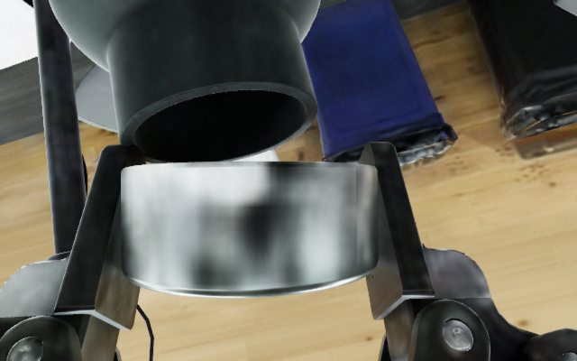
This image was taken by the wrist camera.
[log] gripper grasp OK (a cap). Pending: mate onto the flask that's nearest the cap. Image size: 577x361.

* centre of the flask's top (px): [224, 133]
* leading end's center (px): [253, 169]
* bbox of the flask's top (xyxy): [119, 83, 318, 166]
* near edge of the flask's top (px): [210, 86]
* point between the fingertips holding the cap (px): [253, 151]
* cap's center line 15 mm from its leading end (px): [254, 233]
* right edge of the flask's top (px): [318, 115]
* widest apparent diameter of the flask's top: 203 px
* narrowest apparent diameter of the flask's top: 77 px
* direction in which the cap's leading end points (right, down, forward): [-0.01, -1.00, 0.02]
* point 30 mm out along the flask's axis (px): [249, 251]
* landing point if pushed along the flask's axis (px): [243, 123]
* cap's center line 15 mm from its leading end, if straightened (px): [267, 231]
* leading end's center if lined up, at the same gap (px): [234, 178]
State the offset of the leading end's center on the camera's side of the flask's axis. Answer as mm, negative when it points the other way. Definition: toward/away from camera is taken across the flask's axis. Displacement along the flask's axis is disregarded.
4.2
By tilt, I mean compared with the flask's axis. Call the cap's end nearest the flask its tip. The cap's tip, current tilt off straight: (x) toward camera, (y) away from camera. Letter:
x
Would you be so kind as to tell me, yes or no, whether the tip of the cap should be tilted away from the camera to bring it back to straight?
Yes
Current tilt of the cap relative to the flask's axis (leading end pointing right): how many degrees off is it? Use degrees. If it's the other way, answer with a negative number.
11.7
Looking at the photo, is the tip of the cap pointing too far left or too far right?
It's pointing too far right.
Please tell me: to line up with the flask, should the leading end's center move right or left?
left
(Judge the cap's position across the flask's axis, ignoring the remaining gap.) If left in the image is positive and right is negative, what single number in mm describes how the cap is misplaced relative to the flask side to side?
-5.0 mm
